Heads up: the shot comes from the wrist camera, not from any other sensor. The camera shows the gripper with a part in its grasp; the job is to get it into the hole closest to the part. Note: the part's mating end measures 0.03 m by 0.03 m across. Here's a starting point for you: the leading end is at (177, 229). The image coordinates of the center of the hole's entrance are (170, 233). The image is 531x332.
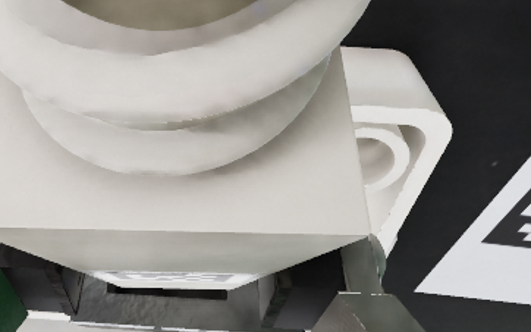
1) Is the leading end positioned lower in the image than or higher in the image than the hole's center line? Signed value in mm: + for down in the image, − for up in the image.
-0.2

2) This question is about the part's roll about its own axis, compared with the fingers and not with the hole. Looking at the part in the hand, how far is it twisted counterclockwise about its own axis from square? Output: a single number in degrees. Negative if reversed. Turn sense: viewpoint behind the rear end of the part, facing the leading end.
2

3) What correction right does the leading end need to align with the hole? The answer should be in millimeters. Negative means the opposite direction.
-2.0

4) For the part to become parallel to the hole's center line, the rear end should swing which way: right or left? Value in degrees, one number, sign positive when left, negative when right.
-1

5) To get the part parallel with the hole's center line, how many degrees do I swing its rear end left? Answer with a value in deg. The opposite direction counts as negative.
-1

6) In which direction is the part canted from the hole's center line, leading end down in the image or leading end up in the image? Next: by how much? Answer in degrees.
4 degrees up

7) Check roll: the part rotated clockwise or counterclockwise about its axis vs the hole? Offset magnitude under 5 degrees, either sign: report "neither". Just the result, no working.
neither

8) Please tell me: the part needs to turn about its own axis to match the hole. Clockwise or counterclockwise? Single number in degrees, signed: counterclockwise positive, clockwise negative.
-2
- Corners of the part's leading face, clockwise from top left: (128, 175), (228, 177), (232, 289), (120, 287)
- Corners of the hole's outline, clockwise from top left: (120, 175), (227, 181), (227, 300), (106, 292)
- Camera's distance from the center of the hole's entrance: 13.9 cm
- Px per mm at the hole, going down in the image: 3.6

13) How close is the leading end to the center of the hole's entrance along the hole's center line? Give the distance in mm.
Unclear when looking along the axis: probably 0 to 9 mm. A side view would settle it.
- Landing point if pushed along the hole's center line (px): (177, 232)
